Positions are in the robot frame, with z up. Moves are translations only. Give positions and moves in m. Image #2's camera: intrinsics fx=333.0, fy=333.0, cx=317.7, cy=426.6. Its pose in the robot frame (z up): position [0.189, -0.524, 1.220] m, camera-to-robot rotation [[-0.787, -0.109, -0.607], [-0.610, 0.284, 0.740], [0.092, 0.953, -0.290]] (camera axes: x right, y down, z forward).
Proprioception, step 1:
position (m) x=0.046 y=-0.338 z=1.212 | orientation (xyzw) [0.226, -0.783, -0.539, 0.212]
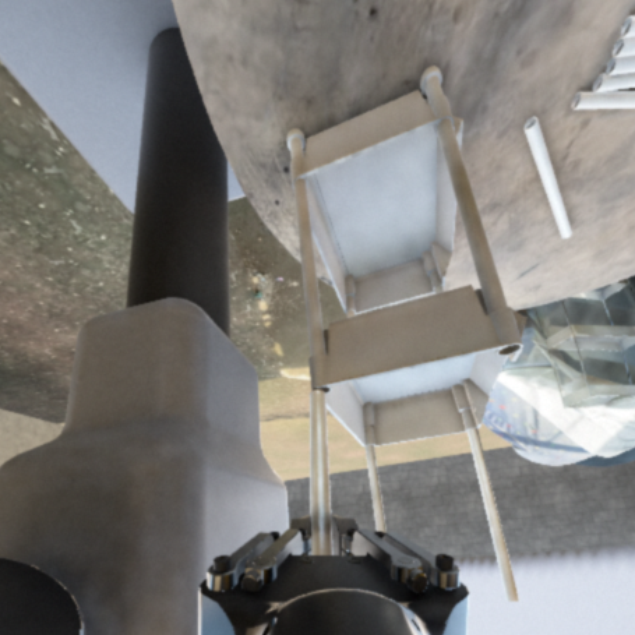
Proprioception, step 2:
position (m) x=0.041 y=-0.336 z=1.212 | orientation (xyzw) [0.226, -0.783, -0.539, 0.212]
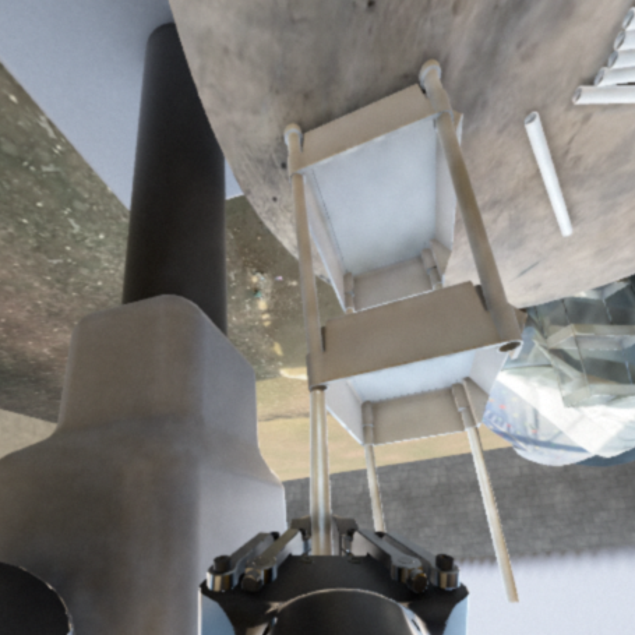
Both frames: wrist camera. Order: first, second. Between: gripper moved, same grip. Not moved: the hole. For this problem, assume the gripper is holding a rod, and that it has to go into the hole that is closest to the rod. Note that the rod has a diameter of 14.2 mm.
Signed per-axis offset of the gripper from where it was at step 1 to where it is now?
x=-0.005 y=0.002 z=0.000
